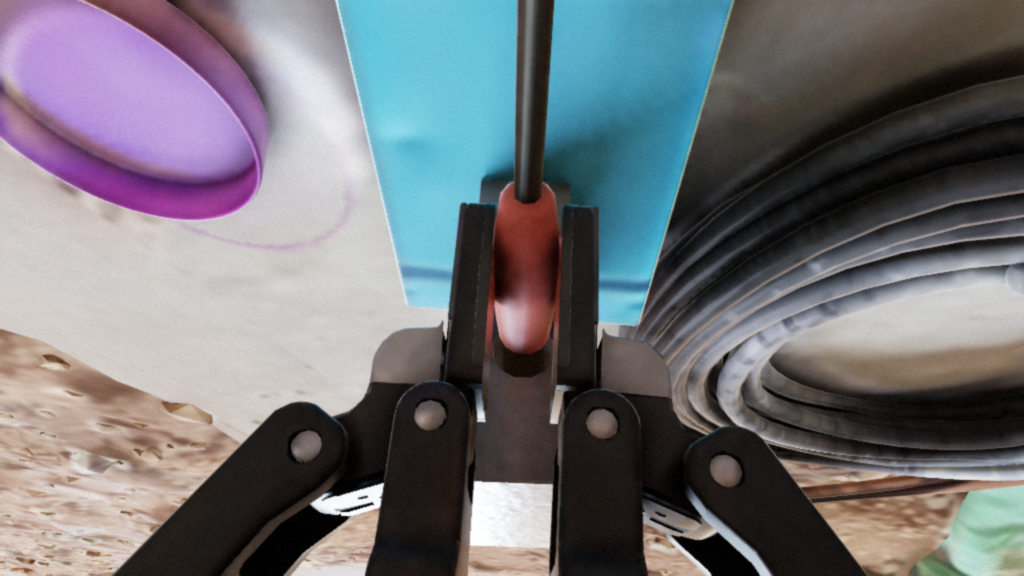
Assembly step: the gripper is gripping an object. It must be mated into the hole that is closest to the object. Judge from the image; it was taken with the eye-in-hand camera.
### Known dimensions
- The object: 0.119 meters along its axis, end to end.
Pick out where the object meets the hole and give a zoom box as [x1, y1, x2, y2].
[390, 190, 650, 450]
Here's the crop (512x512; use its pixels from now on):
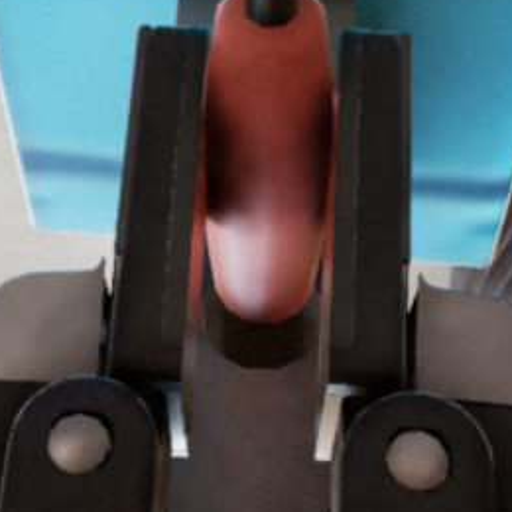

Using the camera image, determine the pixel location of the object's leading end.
[263, 287]

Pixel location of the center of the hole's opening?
[262, 313]

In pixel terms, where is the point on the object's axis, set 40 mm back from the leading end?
[271, 81]

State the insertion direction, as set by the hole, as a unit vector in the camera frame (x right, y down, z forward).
[0.00, 0.55, 0.83]

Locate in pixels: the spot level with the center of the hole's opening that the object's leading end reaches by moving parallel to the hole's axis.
[263, 295]

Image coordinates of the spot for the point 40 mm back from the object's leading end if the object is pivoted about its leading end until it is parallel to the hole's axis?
[269, 82]

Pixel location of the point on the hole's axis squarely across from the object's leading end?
[263, 305]

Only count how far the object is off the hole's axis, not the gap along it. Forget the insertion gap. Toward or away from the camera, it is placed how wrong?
Too far away from the camera
